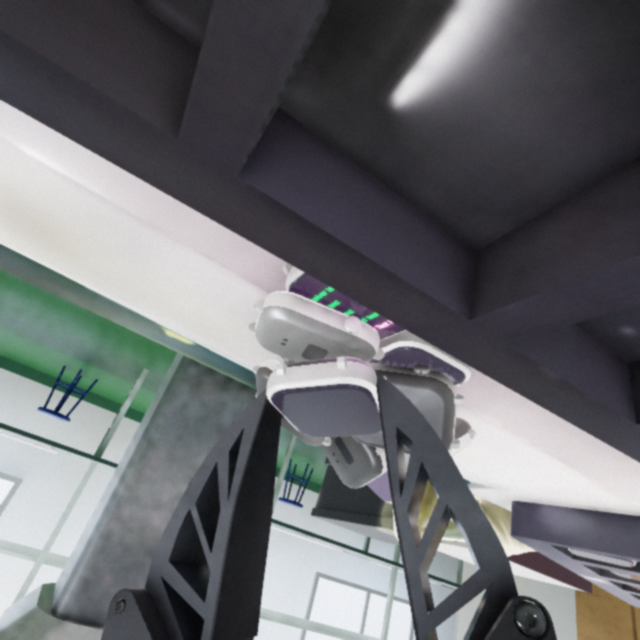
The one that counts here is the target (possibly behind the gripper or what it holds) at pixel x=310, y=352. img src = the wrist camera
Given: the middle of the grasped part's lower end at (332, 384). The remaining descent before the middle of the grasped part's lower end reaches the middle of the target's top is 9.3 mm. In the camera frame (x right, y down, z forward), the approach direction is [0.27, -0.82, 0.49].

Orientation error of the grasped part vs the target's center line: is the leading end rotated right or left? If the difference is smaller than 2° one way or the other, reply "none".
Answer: Left

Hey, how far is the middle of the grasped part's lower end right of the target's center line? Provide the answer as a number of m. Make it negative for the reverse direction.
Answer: 0.0112

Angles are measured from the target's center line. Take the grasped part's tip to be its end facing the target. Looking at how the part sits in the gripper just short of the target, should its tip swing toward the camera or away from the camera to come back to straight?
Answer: Its tip should swing 7° toward the camera.

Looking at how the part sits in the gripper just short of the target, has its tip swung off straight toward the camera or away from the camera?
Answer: Its tip has swung 7° away from the camera.

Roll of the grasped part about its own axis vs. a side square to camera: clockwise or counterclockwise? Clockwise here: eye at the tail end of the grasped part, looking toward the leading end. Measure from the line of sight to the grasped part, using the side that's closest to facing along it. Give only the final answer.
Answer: Counterclockwise

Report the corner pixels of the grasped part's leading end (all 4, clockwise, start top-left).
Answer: (267, 361), (365, 350), (386, 404), (307, 410)

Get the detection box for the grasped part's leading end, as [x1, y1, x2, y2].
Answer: [267, 350, 386, 410]

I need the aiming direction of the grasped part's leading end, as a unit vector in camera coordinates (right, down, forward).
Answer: [0.05, -0.81, 0.59]

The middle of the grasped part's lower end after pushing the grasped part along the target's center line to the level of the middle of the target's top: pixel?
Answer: (338, 362)
